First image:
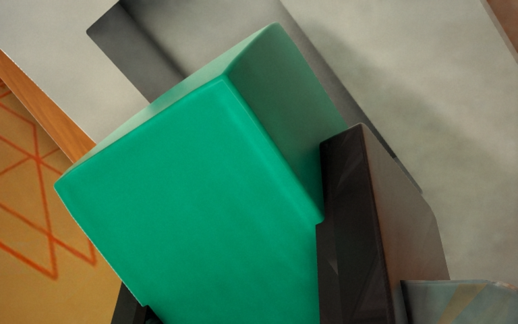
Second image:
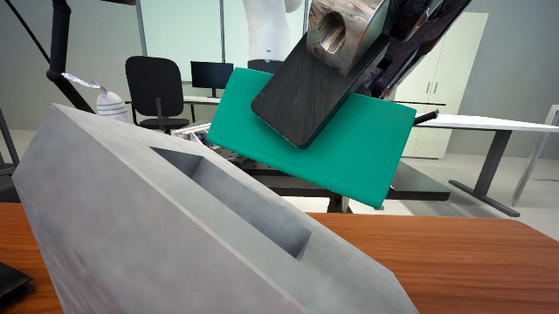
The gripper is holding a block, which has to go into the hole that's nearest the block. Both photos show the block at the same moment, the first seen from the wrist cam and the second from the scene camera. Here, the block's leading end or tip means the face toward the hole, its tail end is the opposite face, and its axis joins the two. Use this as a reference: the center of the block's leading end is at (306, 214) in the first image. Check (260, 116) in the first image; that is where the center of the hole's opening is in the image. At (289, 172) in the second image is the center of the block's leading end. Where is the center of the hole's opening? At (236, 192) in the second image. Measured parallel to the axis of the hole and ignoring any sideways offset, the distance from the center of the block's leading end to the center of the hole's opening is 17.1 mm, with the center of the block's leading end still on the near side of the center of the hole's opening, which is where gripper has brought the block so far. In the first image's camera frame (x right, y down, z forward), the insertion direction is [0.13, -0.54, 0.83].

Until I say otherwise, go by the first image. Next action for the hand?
Swing the block's tail end 8° right and 7° away from the camera, pivoting on its leading end. Shift the block 10.9 mm left and 7.5 mm towards the camera. Then guide it straight in.
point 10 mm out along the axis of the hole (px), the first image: (253, 144)
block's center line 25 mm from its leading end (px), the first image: (273, 308)
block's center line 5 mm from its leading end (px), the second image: (294, 160)
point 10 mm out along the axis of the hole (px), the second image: (249, 170)
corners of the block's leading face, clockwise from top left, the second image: (202, 140), (240, 152), (366, 201), (381, 210)
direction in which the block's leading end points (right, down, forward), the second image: [-0.35, 0.93, -0.01]
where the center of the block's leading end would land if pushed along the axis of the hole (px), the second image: (266, 211)
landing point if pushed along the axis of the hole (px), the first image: (311, 159)
